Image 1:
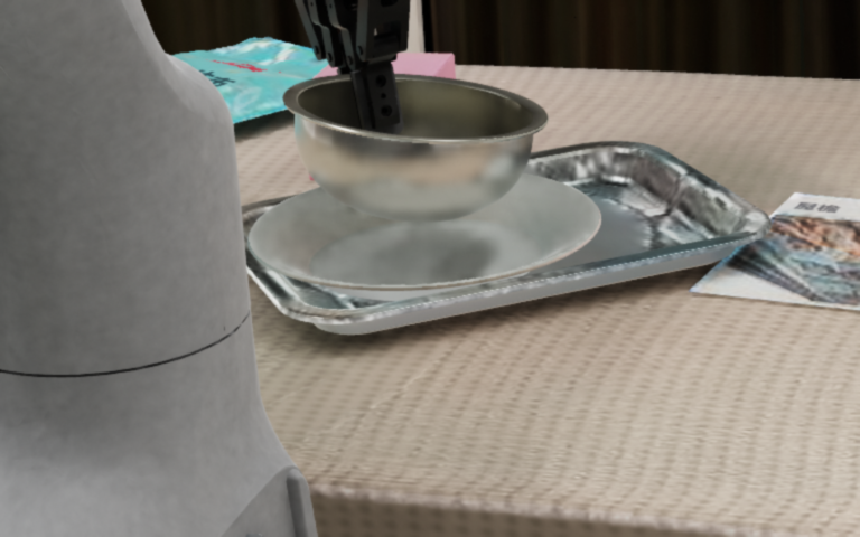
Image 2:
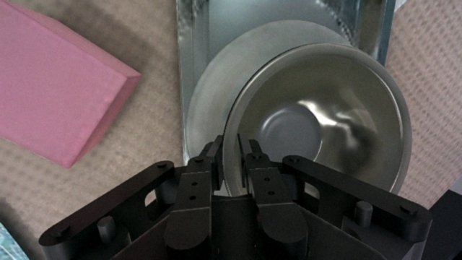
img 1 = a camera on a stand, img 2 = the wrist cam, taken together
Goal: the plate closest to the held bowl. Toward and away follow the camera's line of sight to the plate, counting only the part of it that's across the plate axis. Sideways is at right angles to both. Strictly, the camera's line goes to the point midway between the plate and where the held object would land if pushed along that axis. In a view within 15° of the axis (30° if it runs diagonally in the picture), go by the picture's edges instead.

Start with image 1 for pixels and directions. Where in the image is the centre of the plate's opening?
(423, 223)
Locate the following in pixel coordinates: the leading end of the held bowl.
(407, 204)
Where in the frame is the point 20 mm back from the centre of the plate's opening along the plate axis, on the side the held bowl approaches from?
(420, 187)
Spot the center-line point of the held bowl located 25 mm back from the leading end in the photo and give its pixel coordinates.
(411, 158)
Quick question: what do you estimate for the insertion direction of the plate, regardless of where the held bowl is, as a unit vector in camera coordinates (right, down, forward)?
[0.07, 0.94, 0.34]
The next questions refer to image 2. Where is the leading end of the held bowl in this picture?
(288, 139)
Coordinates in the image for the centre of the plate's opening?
(288, 129)
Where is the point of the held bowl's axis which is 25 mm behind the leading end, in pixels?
(303, 144)
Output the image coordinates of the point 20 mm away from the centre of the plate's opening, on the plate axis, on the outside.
(299, 136)
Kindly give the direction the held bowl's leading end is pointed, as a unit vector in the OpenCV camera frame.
[-0.20, -0.10, 0.97]
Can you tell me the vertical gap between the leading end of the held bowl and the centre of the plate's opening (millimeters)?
10.5
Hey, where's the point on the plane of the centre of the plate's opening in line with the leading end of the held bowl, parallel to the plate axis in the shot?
(283, 136)
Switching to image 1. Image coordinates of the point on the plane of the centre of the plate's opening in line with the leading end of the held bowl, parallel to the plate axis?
(409, 223)
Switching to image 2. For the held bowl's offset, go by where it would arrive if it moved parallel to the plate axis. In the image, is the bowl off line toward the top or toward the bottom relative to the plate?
Toward the bottom
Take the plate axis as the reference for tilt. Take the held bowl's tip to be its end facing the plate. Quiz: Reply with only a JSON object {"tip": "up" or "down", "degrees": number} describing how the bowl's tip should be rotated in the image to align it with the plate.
{"tip": "up", "degrees": 7.7}
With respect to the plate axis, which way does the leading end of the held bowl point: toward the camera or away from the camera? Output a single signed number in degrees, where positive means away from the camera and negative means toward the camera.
+4.8
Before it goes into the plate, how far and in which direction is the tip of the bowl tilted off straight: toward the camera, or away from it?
4.8° away from the camera
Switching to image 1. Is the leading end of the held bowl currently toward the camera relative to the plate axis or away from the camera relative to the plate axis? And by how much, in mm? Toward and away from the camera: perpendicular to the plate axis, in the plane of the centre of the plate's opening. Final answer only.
2.3 mm away
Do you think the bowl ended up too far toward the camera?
No
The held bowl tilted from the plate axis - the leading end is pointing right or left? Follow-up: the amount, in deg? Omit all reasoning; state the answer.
8.6 degrees left
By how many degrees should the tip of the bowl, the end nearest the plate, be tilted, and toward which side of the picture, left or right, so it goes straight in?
8.6° to the right
